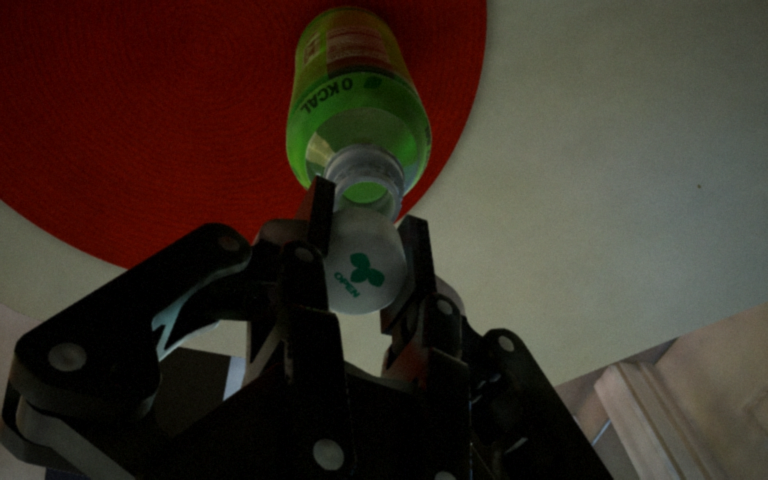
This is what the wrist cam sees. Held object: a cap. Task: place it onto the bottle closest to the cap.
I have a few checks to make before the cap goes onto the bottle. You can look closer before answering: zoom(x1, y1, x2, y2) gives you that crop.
zoom(220, 130, 430, 340)
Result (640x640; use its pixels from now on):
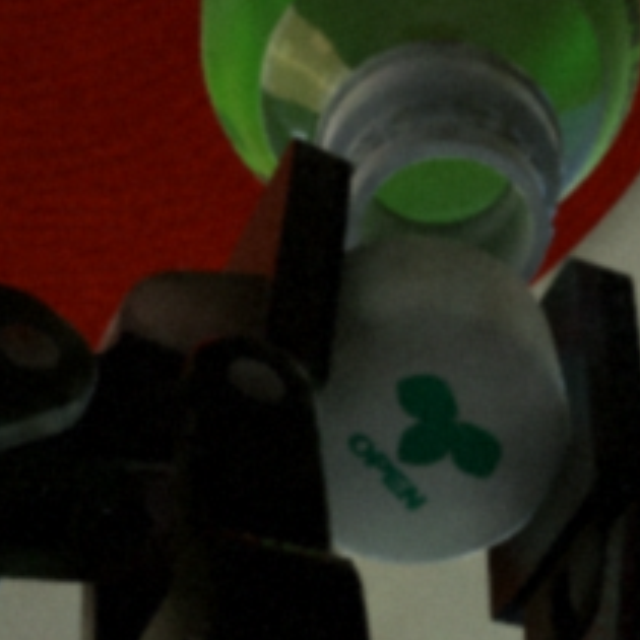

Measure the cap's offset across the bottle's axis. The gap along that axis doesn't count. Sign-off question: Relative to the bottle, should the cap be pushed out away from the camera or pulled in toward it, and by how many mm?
Out away from the camera, 4.0 mm

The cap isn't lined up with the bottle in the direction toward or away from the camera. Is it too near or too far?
Too near

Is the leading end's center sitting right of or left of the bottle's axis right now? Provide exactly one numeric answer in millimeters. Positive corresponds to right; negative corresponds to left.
-5.6

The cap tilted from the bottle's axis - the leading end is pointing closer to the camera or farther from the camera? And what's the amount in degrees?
Farther, 3.0°

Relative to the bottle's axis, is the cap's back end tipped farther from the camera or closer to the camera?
Closer
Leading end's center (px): (410, 359)
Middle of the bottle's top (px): (447, 234)
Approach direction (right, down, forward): [-0.09, -0.53, 0.85]
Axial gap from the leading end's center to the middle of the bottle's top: 33.5 mm
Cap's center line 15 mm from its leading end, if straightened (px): (417, 441)
